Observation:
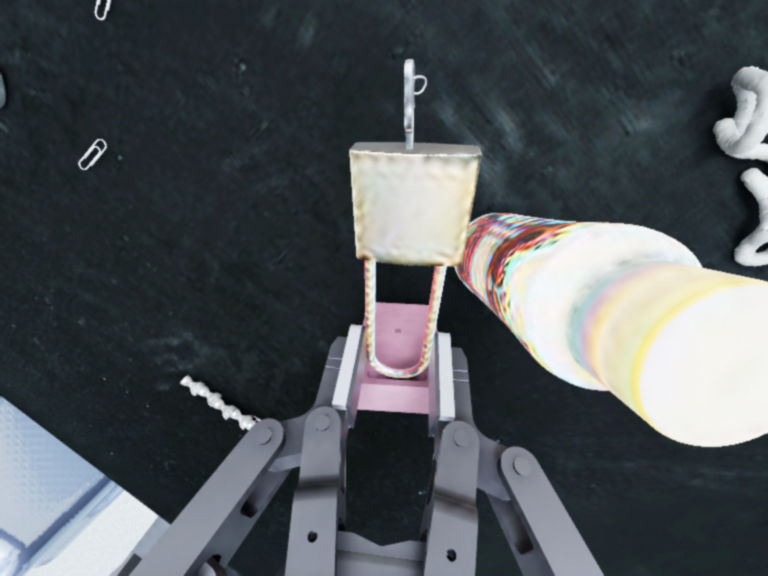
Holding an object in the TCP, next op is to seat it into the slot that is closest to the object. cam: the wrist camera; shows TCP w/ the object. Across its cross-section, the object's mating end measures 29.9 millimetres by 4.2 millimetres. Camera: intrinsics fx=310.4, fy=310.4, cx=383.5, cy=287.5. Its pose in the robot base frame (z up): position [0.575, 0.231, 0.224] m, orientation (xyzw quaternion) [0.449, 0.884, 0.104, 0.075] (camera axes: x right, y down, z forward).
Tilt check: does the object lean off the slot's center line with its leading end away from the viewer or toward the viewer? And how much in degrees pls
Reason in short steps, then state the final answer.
If it were straight, the object would be seen about 43° from end-on
It's seen about 37° from end-on
Its tail end leans 43 - 37 = 6° toward the viewer, so its leading end points away from the viewer
=> away, 6°

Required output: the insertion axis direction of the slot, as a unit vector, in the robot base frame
[0.80, 0.53, -0.28]

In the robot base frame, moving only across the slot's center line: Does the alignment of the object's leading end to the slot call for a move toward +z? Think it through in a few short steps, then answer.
Move to the right ≈ 0.1 mm, along [-0.54, 0.84, 0.04]
Move away from the viewer ≈ 4.9 mm, along [-0.26, -0.13, -0.96]
z: 0.1 × 0.04 + 4.9 × -0.96 = -4.7 mm
=> no

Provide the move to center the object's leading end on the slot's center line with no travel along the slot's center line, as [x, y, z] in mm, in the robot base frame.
[-1.3, -0.5, -4.7]

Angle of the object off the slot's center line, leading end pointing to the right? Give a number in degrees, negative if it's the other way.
1

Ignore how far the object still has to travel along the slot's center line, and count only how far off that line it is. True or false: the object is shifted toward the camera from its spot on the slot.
True

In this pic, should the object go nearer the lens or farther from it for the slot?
Farther

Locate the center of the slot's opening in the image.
[396, 375]

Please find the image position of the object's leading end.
[396, 376]

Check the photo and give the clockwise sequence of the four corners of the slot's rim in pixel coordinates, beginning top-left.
[367, 370], [426, 373], [427, 381], [366, 377]

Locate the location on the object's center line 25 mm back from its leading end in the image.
[398, 341]

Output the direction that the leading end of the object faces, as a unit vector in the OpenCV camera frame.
[0.00, 0.79, 0.61]

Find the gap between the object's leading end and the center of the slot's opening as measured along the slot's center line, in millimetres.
5.0 mm

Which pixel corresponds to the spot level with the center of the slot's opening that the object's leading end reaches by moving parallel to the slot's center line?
[396, 383]
